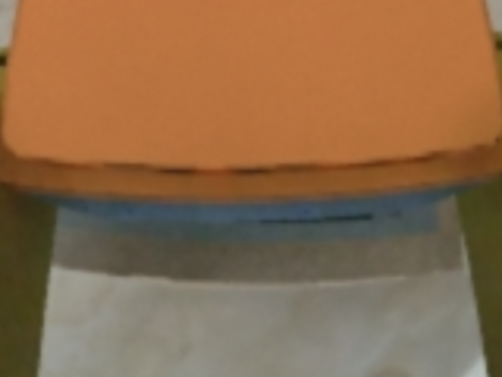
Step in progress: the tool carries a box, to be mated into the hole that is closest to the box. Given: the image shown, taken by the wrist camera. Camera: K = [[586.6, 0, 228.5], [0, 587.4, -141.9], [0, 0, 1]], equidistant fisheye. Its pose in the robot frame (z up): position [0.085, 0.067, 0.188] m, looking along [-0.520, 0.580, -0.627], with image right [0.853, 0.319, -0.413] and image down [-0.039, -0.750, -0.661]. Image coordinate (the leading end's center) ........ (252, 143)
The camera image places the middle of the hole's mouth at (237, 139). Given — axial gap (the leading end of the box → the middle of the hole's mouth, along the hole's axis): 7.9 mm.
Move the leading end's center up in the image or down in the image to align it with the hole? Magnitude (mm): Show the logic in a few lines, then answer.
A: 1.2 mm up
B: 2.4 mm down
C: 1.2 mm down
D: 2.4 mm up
Leading end at (252, 143), hole at (237, 139)
Gap along the axis ≈ 7.9 mm
Pushed straight in, it lands at (252, 149)
Its miss has a component of 10.9 px down in the image
Scale that way ≈ 4.52 px/mm
Offset = 10.9 / 4.52 = 2.4 mm
Answer: D

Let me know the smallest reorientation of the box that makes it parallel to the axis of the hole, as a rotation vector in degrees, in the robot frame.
[0, 0, 0]

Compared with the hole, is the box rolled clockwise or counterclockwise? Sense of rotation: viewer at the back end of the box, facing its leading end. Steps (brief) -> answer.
Across its leading end, its midline runs from (93, 140) to (411, 132)
Matched to the hole, that would run from (94, 134) to (411, 138)
So it's rolled about 2° counterclockwise
Answer: Counterclockwise

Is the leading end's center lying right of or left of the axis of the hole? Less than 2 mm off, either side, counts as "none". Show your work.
Leading end at (252, 143), hole at (237, 139)
Gap along the axis ≈ 7.9 mm
Pushed straight in, it lands at (252, 149)
Its miss has a component of 14.9 px right
Scale that way ≈ 4.78 px/mm
Offset = 14.9 / 4.78 = 3.1 mm
Answer: Right

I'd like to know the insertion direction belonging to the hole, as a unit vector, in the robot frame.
[-0.40, 0.00, -0.92]

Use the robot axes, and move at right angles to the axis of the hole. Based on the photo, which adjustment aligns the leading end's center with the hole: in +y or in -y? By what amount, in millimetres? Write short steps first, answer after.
Move right ≈ -3.1 mm, along [0.87, 0.32, -0.38]
Move down in the image ≈ -2.4 mm, along [0.29, -0.95, -0.13]
y: -3.1 × 0.32 + -2.4 × -0.95 = 1.3 mm
Answer: +y, 1.3 mm
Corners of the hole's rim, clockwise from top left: (90, 54), (391, 58), (402, 217), (71, 209)
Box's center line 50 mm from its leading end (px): (252, 63)
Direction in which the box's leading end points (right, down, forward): [0.04, 0.63, 0.78]
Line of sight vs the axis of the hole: 11 degrees
